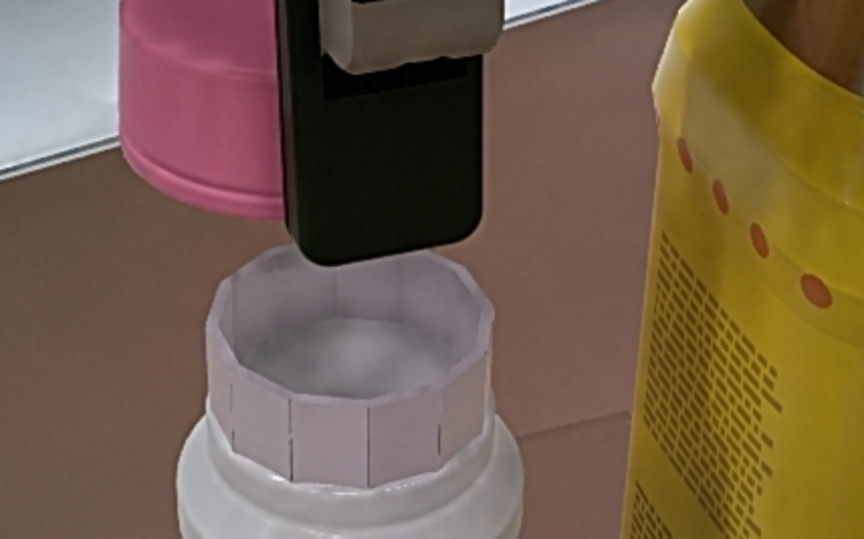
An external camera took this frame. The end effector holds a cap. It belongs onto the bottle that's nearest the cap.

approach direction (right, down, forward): [-0.04, 0.80, 0.59]
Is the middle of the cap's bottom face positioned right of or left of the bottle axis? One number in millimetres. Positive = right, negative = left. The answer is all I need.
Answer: -8
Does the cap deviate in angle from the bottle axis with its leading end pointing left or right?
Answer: left
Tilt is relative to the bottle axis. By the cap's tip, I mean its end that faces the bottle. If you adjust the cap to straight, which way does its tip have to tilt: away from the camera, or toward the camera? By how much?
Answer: Away from the camera, 4 degrees
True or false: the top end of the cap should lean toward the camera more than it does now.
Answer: True
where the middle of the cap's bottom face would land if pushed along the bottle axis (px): [287, 229]
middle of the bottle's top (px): [351, 316]
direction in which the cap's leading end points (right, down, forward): [-0.08, 0.84, 0.53]
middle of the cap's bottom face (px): [285, 142]
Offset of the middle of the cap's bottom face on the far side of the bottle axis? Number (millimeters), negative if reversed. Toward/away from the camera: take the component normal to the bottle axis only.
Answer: 18
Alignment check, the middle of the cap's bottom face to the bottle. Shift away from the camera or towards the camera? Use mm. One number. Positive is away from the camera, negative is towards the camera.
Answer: -18
